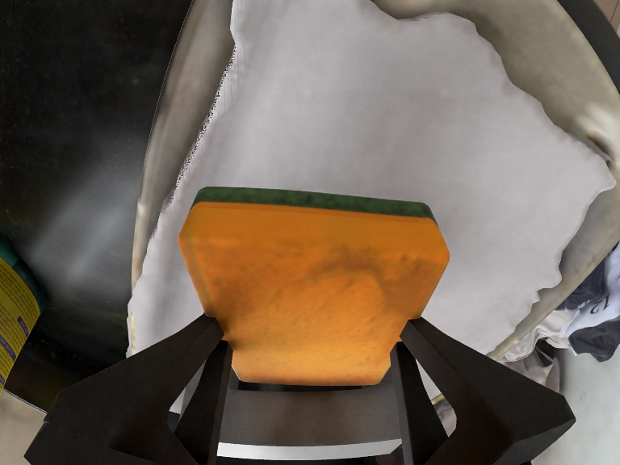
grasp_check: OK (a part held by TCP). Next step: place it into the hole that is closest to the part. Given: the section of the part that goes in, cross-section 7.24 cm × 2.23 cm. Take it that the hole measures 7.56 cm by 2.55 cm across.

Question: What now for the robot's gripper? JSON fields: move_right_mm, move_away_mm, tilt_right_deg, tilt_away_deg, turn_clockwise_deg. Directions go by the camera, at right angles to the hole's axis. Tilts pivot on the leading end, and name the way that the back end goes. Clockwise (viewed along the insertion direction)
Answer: {"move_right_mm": -5.4, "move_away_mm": 0.6, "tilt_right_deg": -1, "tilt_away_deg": 7, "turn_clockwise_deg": -2}
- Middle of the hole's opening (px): [299, 370]
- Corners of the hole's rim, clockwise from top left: [232, 349], [365, 348], [371, 388], [227, 389]
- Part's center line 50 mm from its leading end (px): [313, 321]
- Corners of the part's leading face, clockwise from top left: [245, 345], [373, 349], [377, 385], [240, 382]
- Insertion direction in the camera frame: [-0.01, 0.80, 0.60]
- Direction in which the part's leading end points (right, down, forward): [-0.03, 0.72, 0.69]
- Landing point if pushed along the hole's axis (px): [309, 371]
